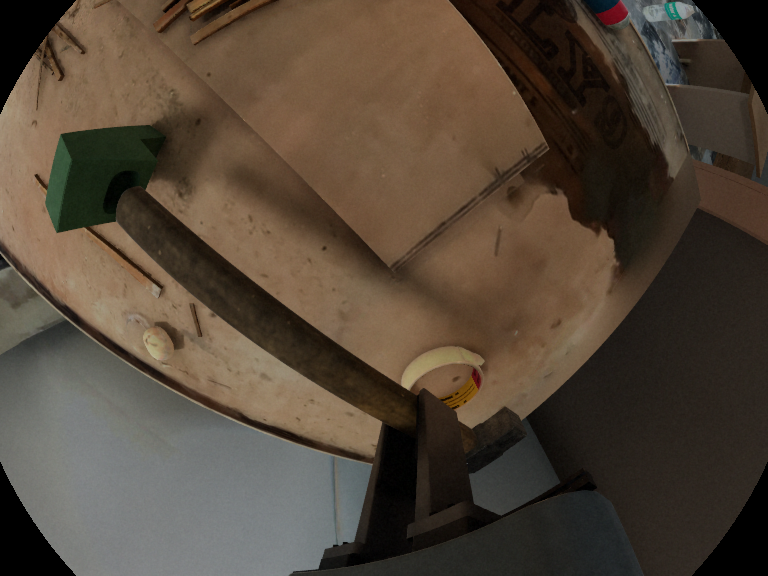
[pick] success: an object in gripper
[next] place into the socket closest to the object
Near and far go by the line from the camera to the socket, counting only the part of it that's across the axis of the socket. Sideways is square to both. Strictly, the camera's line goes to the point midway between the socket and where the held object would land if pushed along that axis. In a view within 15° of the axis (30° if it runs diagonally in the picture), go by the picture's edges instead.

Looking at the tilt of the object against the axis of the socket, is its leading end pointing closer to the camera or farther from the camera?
Closer
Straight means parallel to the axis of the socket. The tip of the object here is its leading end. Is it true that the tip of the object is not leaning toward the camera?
No
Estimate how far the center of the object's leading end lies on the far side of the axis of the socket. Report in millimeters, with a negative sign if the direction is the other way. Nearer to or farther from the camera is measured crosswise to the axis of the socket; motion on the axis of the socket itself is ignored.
-3.6
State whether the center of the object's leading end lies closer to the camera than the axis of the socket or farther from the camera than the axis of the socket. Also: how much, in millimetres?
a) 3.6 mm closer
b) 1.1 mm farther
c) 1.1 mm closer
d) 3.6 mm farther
a
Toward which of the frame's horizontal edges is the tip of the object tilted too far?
Toward the bottom edge
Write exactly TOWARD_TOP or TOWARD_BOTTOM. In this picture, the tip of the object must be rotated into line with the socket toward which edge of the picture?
TOWARD_TOP
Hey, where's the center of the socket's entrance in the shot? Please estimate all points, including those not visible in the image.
[121, 192]
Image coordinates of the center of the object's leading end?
[126, 201]
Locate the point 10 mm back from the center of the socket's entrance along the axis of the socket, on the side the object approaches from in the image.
[127, 201]
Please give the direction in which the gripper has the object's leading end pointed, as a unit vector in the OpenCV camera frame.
[-0.76, -0.60, -0.26]
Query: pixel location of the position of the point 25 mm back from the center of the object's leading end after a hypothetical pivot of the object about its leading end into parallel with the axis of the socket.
[144, 227]
